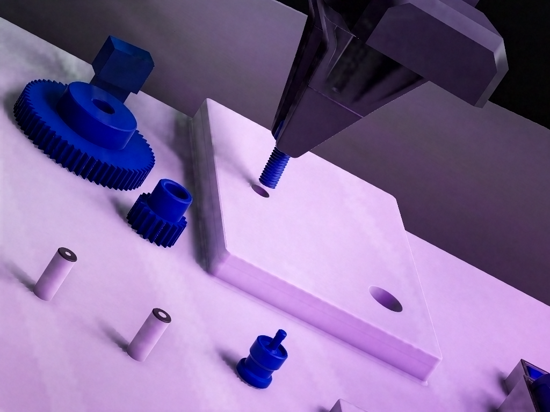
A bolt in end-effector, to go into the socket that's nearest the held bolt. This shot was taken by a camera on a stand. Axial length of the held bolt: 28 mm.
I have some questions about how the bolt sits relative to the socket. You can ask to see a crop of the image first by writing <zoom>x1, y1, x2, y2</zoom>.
<zoom>230, 120, 330, 220</zoom>
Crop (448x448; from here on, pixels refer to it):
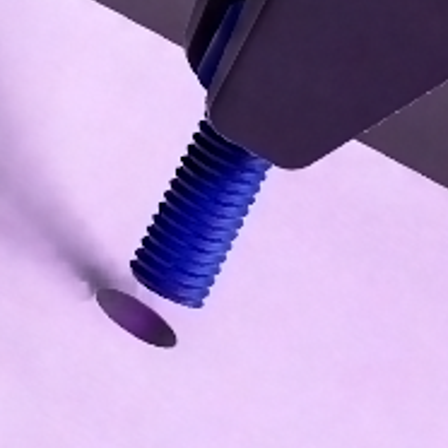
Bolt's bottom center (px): (165, 286)
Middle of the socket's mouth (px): (136, 317)
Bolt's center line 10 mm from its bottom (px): (210, 197)
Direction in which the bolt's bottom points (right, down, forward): [-0.44, 0.85, 0.29]
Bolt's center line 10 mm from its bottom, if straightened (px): (220, 205)
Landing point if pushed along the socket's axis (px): (143, 319)

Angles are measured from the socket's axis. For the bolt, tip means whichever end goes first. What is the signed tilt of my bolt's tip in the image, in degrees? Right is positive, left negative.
7°
